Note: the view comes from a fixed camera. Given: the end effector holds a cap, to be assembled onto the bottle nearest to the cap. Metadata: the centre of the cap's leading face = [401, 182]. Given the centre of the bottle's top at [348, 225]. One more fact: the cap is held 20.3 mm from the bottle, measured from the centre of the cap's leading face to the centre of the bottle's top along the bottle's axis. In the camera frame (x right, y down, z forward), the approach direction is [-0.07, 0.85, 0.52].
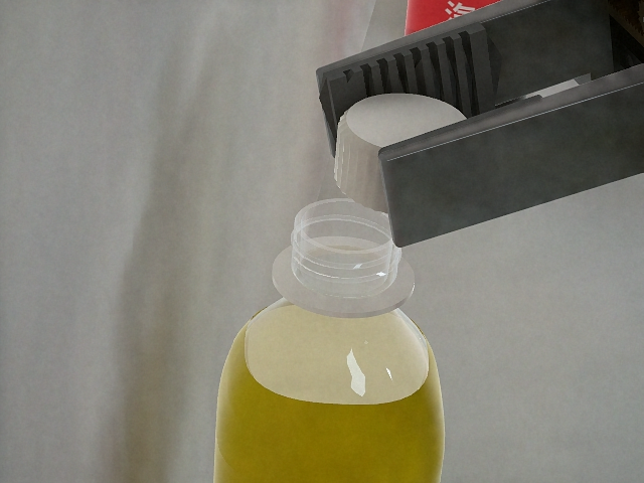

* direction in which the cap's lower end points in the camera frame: [-0.06, 0.85, 0.52]
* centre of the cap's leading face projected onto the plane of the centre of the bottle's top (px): [393, 259]

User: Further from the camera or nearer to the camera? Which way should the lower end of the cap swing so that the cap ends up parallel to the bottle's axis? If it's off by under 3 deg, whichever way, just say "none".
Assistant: none
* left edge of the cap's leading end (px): [334, 175]
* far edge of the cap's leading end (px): [404, 149]

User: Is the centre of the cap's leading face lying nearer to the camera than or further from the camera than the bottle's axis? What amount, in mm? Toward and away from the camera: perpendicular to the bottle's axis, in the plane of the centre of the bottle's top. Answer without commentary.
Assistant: nearer, 12.9 mm
